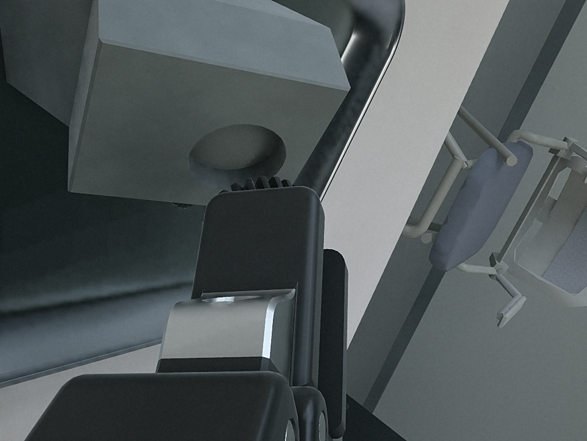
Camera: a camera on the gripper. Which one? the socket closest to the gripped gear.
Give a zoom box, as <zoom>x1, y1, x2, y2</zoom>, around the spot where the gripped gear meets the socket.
<zoom>120, 40, 380, 300</zoom>
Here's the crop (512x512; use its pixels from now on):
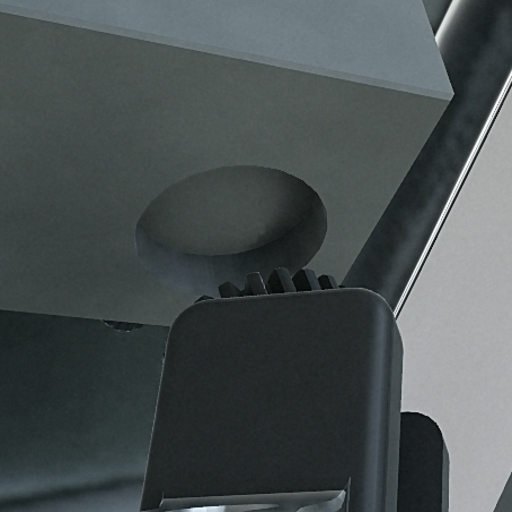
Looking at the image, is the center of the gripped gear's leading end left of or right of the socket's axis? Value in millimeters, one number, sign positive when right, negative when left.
1.1
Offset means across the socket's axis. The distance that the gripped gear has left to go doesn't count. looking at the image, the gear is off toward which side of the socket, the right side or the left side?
the right side
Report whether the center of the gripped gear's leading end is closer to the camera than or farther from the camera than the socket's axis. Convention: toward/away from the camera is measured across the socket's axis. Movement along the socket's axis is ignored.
Closer
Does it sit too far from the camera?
No.
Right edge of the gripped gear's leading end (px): (356, 308)
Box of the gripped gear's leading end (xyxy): [161, 264, 355, 400]
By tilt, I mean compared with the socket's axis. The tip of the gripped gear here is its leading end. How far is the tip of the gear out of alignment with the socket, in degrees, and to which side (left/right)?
7 degrees, left
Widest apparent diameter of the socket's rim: 195 px
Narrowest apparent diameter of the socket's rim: 128 px
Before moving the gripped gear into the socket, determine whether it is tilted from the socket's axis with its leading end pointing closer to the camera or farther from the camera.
Farther
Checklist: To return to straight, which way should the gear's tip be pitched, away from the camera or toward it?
The tip should be pitched 2° toward the camera.
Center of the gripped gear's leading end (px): (260, 336)
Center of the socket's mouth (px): (232, 235)
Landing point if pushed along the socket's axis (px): (234, 193)
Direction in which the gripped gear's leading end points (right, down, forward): [-0.31, -0.75, 0.58]
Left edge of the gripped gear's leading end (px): (162, 364)
